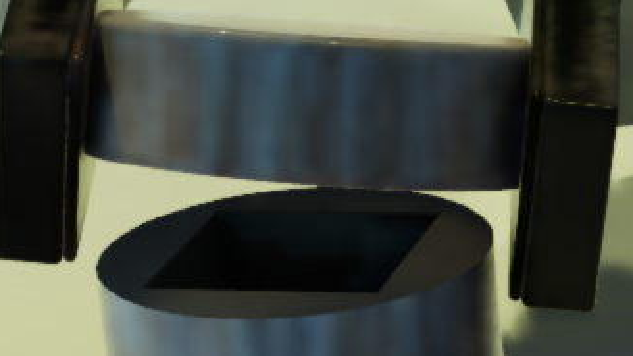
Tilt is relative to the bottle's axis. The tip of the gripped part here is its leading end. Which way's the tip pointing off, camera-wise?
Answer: Toward the camera.

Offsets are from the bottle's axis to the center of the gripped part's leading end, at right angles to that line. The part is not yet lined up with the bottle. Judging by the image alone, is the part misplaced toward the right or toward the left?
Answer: Toward the right

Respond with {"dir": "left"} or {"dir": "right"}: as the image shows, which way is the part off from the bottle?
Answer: {"dir": "right"}

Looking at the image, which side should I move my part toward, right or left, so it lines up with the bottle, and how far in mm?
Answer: Left, 2 mm

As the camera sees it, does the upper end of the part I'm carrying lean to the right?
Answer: Yes

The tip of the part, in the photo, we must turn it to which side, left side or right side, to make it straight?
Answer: right

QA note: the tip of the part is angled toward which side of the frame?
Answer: Left
